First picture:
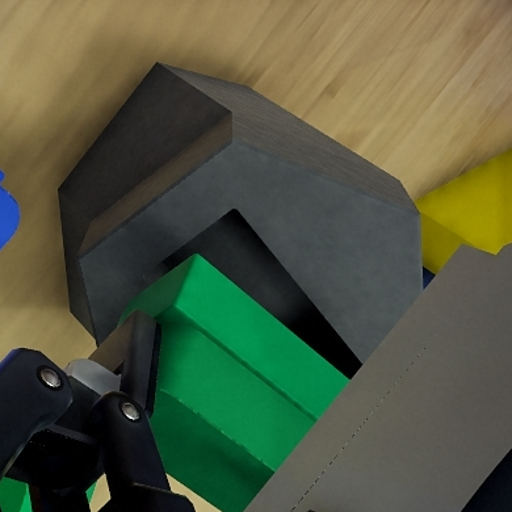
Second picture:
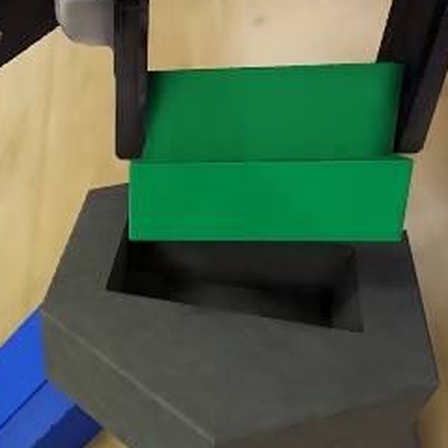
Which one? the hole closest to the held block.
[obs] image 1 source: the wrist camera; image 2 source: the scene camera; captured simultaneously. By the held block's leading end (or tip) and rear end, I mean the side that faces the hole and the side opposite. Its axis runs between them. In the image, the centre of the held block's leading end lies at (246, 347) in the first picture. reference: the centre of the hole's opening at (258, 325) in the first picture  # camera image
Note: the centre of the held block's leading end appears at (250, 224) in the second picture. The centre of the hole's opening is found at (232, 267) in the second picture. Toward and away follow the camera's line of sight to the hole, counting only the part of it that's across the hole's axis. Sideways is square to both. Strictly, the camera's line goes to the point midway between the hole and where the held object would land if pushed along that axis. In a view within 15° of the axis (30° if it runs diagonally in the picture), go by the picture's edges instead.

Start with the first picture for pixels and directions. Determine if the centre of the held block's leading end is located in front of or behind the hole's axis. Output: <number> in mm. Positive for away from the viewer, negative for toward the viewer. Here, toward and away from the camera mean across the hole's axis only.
-0.4
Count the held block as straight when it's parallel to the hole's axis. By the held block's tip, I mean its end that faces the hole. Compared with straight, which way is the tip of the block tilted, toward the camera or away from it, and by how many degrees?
Toward the camera, 20°
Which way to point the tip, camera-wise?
Away from the camera.
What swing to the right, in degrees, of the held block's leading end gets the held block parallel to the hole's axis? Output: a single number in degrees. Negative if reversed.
-16
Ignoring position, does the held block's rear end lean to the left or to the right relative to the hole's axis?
left
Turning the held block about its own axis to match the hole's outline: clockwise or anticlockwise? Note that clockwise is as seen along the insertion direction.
clockwise
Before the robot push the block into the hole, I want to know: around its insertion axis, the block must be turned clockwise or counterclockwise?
Clockwise
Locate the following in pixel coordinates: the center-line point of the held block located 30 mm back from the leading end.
(218, 433)
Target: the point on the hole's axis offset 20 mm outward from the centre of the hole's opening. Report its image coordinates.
(260, 359)
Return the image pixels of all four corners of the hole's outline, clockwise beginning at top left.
(141, 276), (235, 206), (368, 371), (278, 429)
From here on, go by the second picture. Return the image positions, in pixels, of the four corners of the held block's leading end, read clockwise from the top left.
(132, 211), (357, 211), (402, 241), (128, 240)
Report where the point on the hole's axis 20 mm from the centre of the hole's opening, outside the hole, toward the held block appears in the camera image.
(245, 210)
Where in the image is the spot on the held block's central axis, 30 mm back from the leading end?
(259, 107)
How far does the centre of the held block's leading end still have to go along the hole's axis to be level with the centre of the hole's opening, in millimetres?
13.5 mm
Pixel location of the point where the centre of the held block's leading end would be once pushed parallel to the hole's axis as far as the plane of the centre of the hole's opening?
(241, 261)
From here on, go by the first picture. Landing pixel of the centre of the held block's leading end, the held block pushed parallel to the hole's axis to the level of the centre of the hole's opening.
(245, 325)
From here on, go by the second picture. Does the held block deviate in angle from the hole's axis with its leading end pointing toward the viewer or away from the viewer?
toward
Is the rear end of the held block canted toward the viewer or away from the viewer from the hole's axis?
away
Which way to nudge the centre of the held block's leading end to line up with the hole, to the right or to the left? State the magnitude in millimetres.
left, 2.1 mm
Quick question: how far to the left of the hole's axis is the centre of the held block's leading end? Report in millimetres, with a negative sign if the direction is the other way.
-2.1
